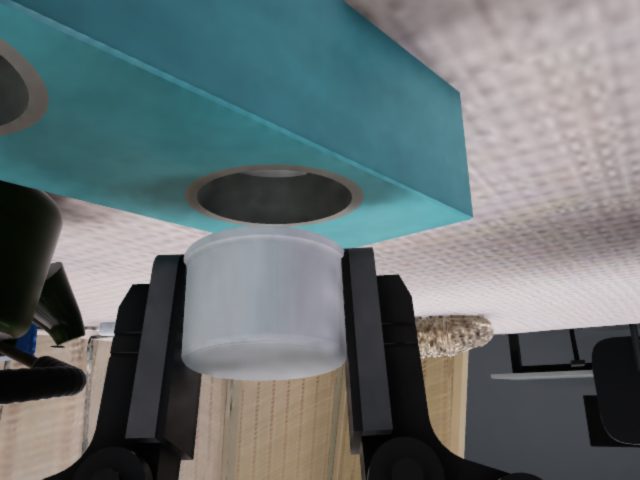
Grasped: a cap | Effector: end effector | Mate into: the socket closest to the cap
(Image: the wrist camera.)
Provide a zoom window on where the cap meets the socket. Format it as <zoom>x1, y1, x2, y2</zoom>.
<zoom>110, 90, 430, 410</zoom>
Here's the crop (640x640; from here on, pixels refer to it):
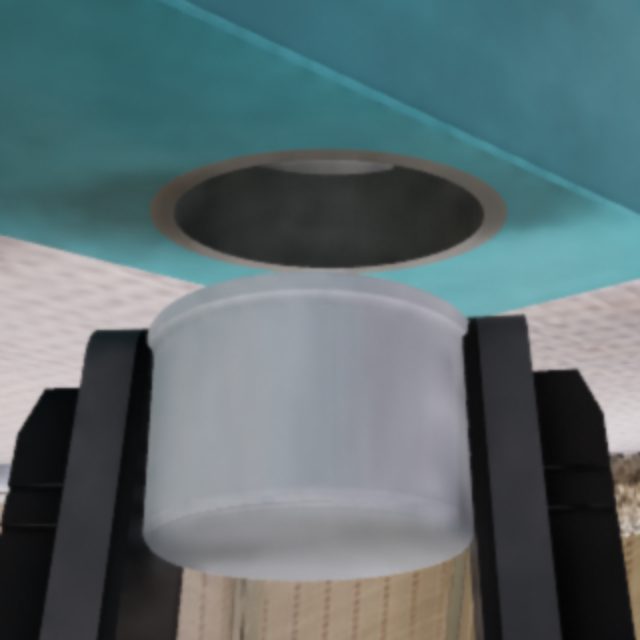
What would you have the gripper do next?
Tilt the cap's tail end 10 degrees to the far side, pivoting on its leading end. Shift the cap 1.8 mm right and 4.6 mm to the far side. Then slide it straight in.
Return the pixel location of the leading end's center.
(313, 344)
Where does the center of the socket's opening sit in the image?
(330, 221)
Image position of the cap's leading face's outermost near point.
(312, 269)
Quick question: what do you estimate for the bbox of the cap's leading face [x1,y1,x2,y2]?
[147, 269, 475, 402]
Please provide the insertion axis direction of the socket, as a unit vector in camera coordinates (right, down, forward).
[-0.02, -0.96, 0.28]
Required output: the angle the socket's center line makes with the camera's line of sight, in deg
70 degrees
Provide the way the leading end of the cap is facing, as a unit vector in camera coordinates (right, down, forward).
[-0.03, -0.90, 0.44]
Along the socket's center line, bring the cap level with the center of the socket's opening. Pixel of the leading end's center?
(314, 206)
